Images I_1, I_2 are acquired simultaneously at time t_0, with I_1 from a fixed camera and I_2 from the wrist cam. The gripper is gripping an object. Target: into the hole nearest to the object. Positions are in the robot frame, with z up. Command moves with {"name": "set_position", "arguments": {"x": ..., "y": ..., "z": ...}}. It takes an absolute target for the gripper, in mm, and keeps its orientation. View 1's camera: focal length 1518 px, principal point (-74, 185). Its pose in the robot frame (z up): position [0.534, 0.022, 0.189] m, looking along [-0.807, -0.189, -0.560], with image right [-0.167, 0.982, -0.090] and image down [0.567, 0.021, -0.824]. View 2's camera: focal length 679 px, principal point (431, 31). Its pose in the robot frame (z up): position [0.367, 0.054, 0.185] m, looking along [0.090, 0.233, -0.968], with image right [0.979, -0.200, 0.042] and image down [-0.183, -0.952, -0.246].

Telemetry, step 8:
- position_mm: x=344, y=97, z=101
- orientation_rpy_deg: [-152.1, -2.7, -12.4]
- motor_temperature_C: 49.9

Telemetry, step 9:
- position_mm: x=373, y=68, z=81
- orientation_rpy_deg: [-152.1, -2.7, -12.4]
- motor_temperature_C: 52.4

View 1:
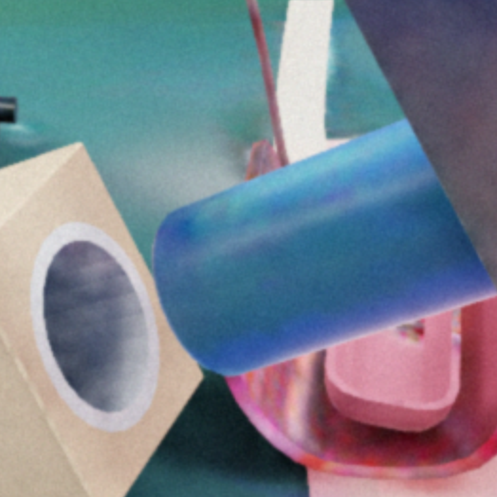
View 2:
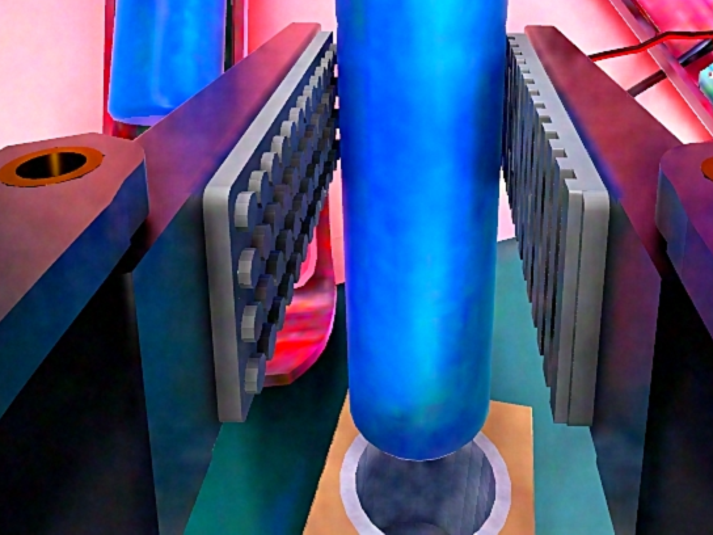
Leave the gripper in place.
{"name": "set_position", "arguments": {"x": 373, "y": 68, "z": 81}}

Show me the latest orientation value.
[-152.1, -2.7, -12.4]

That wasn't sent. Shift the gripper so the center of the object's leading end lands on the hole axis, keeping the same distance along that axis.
{"name": "set_position", "arguments": {"x": 375, "y": 67, "z": 82}}
